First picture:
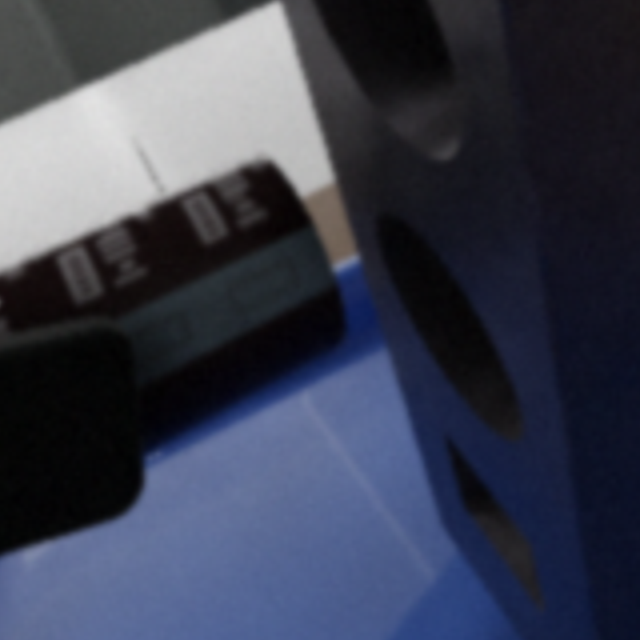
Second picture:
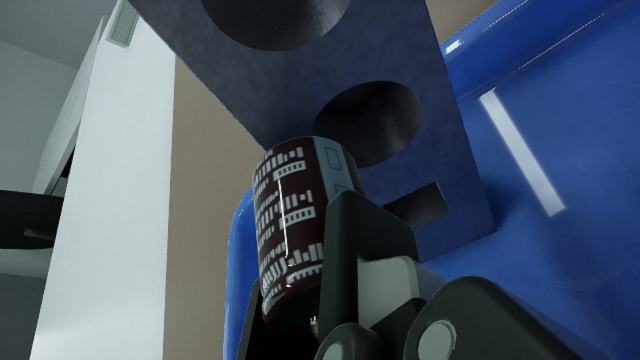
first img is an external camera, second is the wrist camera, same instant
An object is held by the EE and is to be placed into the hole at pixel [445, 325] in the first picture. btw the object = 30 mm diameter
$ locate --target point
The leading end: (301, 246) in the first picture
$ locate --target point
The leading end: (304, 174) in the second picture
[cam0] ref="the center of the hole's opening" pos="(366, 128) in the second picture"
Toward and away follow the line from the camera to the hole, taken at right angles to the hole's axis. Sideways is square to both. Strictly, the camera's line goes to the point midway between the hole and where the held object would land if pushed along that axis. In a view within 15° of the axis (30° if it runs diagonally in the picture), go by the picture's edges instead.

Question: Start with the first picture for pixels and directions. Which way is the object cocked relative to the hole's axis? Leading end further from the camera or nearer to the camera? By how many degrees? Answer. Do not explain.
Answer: further, 3 deg
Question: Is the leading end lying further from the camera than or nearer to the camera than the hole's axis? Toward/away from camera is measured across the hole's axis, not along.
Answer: further
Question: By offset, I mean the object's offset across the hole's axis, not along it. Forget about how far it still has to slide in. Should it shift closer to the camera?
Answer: Yes
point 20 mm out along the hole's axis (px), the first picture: (313, 415)
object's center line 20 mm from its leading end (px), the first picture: (162, 315)
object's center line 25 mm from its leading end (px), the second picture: (317, 243)
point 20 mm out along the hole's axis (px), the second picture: (388, 177)
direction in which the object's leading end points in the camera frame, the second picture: [-0.16, -0.70, 0.70]
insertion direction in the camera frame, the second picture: [-0.22, -0.73, 0.64]
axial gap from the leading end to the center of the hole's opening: 0.97 cm
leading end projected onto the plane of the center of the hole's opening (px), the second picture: (297, 151)
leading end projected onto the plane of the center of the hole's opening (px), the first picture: (360, 211)
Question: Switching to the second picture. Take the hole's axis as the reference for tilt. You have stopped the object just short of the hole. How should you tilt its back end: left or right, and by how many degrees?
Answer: Right, 2°
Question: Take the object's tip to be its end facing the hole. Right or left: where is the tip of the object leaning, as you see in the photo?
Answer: right
